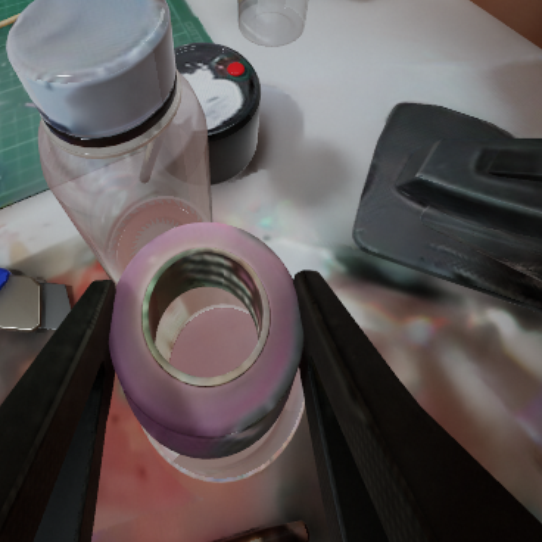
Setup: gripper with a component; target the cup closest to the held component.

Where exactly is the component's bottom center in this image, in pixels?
(206, 339)
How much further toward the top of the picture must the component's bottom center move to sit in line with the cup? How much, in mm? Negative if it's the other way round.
+0.5
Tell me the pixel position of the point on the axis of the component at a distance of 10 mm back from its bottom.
(206, 321)
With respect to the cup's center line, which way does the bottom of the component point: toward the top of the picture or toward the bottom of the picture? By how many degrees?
12° down
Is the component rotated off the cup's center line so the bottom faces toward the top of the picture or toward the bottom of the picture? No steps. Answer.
down
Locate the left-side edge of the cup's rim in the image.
(131, 355)
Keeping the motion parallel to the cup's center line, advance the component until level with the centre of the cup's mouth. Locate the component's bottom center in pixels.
(214, 356)
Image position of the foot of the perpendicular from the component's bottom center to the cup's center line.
(210, 336)
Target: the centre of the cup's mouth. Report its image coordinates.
(217, 354)
